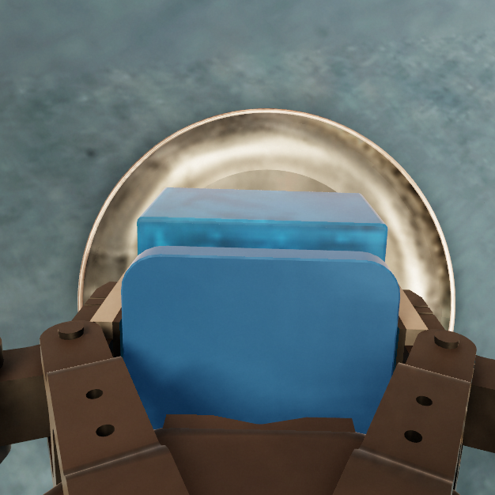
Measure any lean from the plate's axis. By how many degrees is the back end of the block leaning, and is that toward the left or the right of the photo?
4°, toward the left.
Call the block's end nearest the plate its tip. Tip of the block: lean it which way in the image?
Left
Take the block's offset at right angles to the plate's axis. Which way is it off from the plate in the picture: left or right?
Left
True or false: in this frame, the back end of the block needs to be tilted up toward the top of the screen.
True
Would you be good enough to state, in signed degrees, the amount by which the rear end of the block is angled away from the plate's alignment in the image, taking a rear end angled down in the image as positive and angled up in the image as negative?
+26°
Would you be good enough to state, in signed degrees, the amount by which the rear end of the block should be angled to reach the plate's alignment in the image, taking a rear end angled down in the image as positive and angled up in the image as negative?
-26°
